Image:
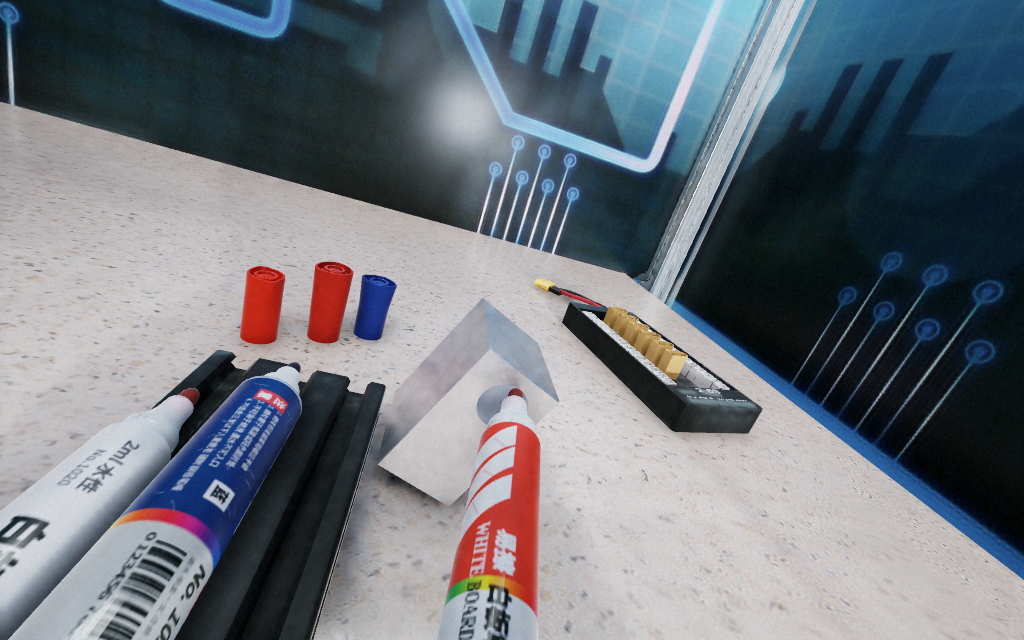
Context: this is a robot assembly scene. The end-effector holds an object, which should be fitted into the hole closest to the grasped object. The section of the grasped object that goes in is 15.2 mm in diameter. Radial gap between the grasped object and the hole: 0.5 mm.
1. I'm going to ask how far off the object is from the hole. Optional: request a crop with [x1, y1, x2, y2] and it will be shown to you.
[410, 330, 650, 570]
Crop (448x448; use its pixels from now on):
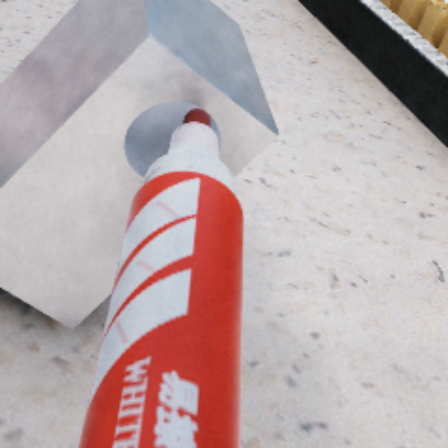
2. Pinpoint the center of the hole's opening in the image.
[172, 143]
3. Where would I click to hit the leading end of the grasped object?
[198, 113]
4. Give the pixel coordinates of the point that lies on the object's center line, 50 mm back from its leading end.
[170, 360]
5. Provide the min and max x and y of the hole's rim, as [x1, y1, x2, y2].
[124, 101, 221, 183]
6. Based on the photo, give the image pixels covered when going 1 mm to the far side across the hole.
5.1
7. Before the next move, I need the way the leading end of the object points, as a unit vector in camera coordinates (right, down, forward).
[0.07, -0.38, 0.92]
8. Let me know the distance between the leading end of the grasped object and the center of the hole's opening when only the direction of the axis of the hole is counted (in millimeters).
1 mm
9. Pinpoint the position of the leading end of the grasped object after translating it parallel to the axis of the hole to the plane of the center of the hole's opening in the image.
[197, 108]
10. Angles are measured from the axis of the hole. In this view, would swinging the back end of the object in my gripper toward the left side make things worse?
Yes
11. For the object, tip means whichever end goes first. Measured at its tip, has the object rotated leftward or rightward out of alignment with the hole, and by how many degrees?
Rightward, 10°
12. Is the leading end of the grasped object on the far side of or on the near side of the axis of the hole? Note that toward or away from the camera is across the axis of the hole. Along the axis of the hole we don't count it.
Near side
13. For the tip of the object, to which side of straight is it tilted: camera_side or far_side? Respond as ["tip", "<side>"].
["tip", "far_side"]
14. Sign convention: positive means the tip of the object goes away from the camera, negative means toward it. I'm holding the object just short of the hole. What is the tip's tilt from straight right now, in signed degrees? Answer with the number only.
2
